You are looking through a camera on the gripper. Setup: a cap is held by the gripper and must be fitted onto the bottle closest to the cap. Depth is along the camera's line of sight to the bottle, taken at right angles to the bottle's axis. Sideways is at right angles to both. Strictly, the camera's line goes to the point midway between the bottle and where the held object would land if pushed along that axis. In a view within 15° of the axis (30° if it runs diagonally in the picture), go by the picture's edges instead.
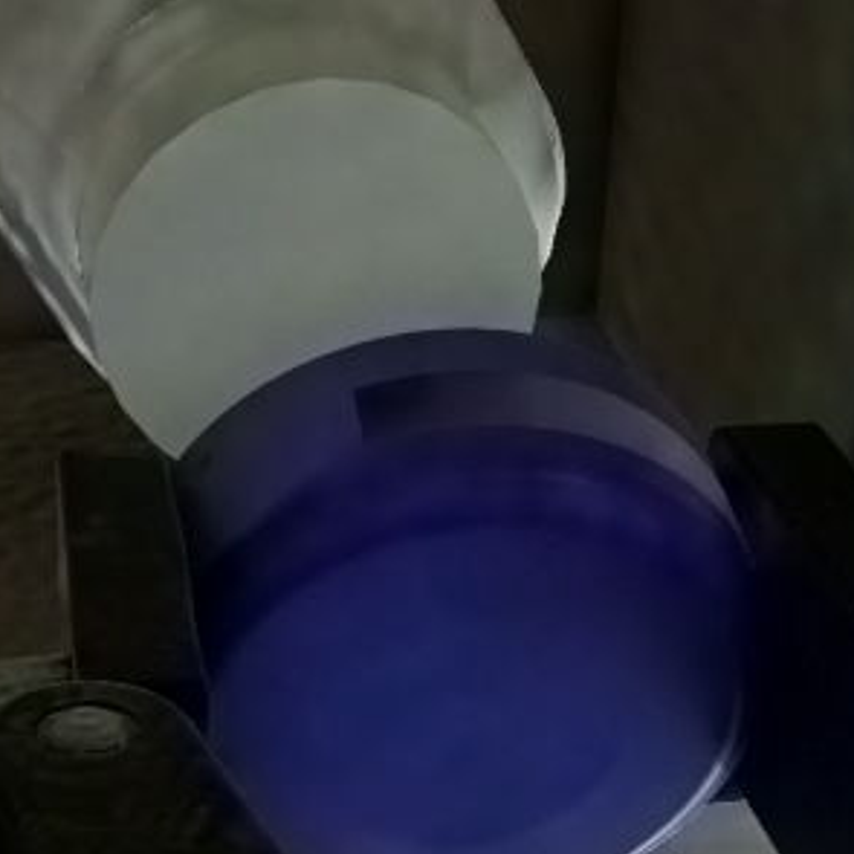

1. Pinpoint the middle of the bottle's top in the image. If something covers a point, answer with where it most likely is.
(315, 296)
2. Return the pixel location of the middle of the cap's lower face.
(423, 559)
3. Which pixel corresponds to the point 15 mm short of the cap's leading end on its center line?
(458, 705)
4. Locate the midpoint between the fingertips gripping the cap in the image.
(424, 556)
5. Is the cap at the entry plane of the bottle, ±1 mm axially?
No
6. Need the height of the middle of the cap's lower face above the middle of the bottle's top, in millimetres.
34.6 mm
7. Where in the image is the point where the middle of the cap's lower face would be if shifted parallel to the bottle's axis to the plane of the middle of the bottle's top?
(345, 362)
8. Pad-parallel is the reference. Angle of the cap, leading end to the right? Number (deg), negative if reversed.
1
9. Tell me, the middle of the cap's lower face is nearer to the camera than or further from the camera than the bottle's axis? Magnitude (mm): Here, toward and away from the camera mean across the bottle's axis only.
Further, 6.3 mm
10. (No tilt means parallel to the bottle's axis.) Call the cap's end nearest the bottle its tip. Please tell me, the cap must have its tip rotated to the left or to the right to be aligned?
To the left.
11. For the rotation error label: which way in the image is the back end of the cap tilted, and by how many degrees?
Left, 5°
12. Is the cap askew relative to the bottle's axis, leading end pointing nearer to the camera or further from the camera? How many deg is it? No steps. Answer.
Nearer, 10 deg
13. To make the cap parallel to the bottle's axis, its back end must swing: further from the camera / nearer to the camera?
Nearer
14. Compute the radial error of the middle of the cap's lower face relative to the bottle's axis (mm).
6.3 mm
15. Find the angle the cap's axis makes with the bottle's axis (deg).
11 deg
